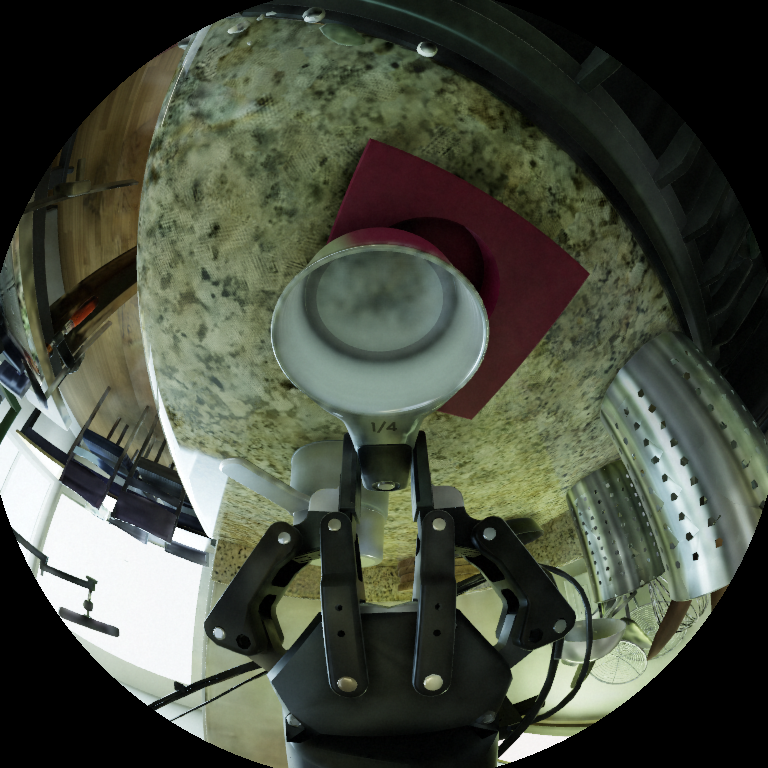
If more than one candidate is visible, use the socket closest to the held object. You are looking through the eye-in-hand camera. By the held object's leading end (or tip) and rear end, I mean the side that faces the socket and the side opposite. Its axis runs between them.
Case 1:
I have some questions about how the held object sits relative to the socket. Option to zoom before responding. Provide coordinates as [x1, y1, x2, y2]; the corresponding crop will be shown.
[240, 60, 620, 440]
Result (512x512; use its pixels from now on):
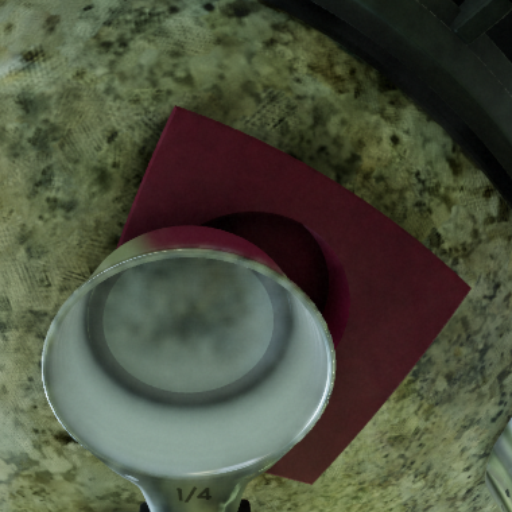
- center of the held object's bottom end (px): [188, 327]
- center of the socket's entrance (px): [252, 314]
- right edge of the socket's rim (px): [349, 298]
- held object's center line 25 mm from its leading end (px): [188, 392]
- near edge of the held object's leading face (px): [158, 228]
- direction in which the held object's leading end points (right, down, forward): [-0.02, -0.74, 0.67]
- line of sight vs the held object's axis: 31°
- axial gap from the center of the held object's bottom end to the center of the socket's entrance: 8.0 mm
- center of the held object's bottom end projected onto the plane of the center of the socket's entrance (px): [187, 314]
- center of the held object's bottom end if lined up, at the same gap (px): [257, 327]
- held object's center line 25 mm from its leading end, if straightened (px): [191, 383]
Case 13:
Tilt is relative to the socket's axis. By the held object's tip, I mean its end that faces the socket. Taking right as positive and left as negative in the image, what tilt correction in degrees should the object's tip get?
-2°
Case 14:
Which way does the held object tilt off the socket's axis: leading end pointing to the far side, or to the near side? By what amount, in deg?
near side, 4°
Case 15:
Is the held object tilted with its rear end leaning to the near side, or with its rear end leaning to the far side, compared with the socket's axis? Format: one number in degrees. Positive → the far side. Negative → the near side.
4
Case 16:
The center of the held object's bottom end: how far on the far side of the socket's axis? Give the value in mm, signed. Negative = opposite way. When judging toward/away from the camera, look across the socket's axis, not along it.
-4.4
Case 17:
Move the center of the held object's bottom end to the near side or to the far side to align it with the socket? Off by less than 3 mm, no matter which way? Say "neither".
far side
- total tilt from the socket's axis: 5°
